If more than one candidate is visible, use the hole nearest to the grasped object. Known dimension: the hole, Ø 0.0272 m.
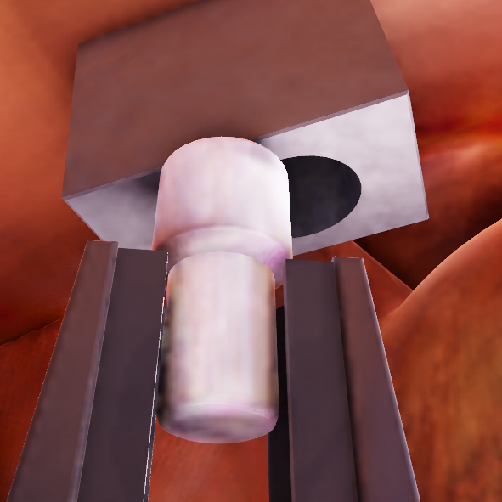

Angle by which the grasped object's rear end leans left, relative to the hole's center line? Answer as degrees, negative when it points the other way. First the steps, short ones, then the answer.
Leading end at [224, 178]
30 mm back along its center line: [220, 323]
If it were straight, that would be at [241, 321]
The difference has a component of 21.1 px left
At about 6.28 px/mm, that's 21.1 / 6.28 = 3.4 mm
Its rear end leans asin(3.4 / 30) = 7° that way, so its leading end points right
Final answer: 7

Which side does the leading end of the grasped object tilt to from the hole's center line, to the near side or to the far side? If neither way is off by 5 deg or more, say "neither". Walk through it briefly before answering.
Leading end at [224, 178]
30 mm back along its center line: [220, 323]
If it were straight, that would be at [241, 321]
The difference has a component of 0.1 px to the far side
At about 2.99 px/mm, that's 0.1 / 2.99 = 0.0 mm
Its rear end leans asin(0.0 / 30) = 0° that way
Final answer: neither

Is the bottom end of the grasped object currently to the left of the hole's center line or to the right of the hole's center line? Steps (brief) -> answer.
Leading end at [224, 178], hole at [296, 200]
Gap along the axis ≈ 1.9 mm
Pushed straight in, it lands at [223, 170]
Its miss has a component of 66.9 px left
Scale that way ≈ 5.0 px/mm
Offset = 66.9 / 5.0 = 13.4 mm
Final answer: Left

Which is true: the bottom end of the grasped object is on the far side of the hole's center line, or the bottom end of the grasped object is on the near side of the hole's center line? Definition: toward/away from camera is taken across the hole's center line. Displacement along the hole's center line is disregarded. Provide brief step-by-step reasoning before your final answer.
Leading end at [224, 178], hole at [296, 200]
Gap along the axis ≈ 1.9 mm
Pushed straight in, it lands at [223, 170]
Its miss has a component of 41.1 px to the near side
Scale that way ≈ 3.16 px/mm
Offset = 41.1 / 3.16 = 13.0 mm
Final answer: Near side
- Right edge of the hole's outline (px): [361, 189]
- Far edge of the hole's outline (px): [300, 237]
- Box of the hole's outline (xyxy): [231, 155, 361, 238]
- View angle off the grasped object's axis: 50 deg
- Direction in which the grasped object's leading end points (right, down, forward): [0.01, -0.77, 0.64]
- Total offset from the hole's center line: 18.7 mm
